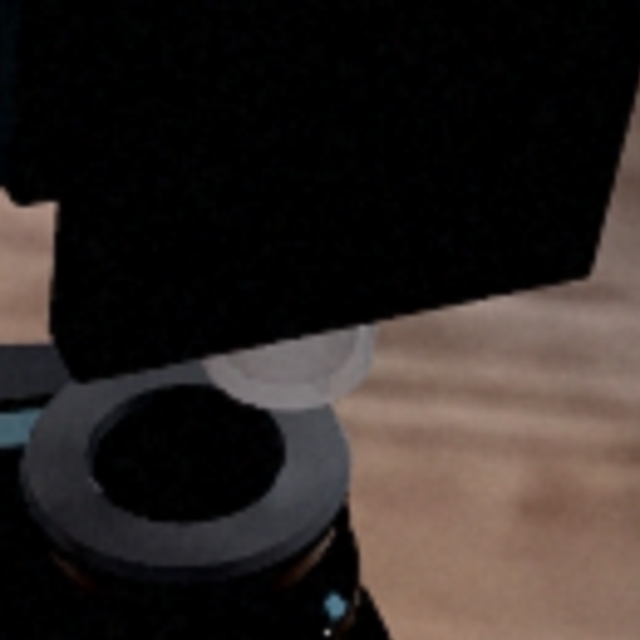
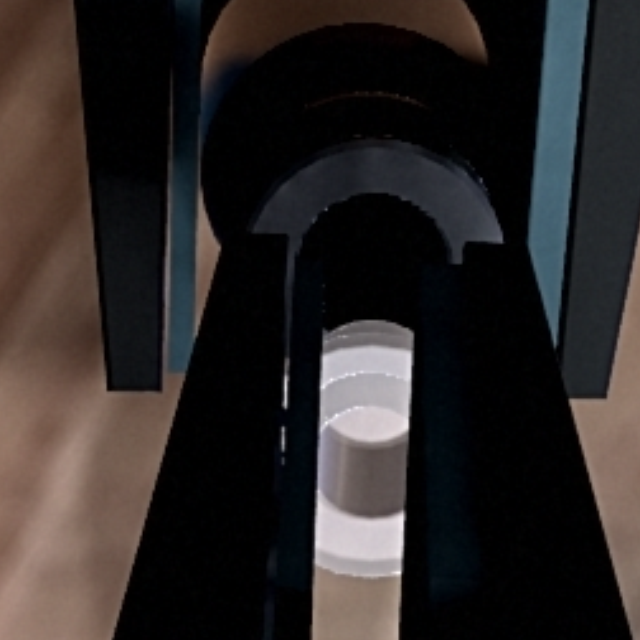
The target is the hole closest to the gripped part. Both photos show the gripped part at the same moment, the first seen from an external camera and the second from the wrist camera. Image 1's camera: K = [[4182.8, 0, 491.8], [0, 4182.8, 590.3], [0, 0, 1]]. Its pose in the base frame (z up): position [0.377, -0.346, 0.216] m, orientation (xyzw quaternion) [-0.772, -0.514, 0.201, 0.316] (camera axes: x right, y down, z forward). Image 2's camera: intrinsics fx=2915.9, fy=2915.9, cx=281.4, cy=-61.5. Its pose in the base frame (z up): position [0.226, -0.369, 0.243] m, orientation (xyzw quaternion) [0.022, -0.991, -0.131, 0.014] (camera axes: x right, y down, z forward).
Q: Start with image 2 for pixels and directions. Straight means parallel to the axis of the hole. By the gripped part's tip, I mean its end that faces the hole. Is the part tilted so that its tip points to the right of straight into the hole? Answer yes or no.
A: yes
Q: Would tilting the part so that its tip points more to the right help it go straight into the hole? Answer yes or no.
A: no
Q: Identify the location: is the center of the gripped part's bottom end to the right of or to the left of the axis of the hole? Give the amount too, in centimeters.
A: left, 0.12 cm
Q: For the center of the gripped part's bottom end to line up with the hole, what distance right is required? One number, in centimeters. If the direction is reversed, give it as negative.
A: 0.12
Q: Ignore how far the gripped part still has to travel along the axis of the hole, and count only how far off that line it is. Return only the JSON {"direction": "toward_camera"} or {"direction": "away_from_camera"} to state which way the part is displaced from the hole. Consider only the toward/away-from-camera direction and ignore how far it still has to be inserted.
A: {"direction": "away_from_camera"}
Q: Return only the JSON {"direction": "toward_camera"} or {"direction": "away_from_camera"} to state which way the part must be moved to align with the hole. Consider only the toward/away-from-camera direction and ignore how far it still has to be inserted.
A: {"direction": "toward_camera"}
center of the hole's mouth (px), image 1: (185, 453)
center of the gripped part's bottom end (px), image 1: (286, 349)
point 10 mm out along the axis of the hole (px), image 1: (179, 325)
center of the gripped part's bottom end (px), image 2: (371, 384)
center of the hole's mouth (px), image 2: (373, 268)
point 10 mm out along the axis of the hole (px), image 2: (381, 322)
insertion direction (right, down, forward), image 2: [-0.02, -0.26, 0.97]
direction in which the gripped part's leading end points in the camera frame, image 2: [0.03, -0.28, 0.96]
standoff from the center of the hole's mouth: 0.60 cm
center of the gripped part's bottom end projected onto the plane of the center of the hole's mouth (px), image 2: (367, 350)
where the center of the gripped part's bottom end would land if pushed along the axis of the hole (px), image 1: (288, 425)
